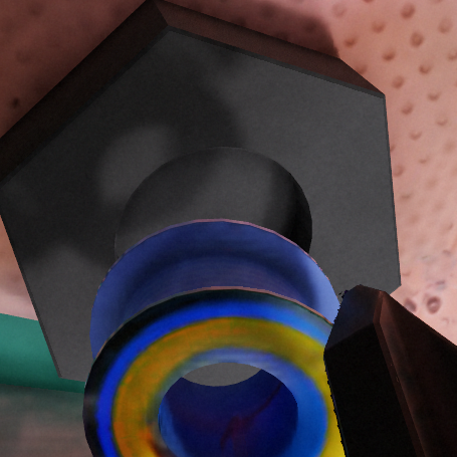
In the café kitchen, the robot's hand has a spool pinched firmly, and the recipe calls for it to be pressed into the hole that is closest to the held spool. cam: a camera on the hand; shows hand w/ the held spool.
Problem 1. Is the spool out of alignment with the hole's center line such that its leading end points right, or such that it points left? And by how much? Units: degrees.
12 degrees right

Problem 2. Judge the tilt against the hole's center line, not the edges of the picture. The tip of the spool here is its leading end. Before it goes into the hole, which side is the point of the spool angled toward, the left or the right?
It's angled toward the right.
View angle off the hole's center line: 29 degrees

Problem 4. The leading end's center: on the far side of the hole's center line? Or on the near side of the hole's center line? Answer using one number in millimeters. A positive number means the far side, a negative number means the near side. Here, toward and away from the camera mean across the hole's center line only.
-5.8

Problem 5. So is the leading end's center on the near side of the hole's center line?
Yes

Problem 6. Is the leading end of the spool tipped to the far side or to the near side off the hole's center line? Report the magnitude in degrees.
5 degrees to the far side

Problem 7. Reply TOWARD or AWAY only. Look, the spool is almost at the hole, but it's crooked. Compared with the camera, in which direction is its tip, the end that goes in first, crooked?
AWAY
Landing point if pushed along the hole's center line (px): (181, 231)
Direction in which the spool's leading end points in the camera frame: [0.01, -0.46, 0.89]
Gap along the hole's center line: 40.7 mm

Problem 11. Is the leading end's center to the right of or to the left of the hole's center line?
Left

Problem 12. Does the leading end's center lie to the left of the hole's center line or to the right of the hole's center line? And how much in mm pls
6.0 mm left
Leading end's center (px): (216, 335)
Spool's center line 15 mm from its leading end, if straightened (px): (234, 388)
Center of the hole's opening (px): (215, 243)
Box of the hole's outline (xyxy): [114, 147, 312, 329]
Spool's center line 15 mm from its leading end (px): (212, 388)
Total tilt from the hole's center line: 13 degrees
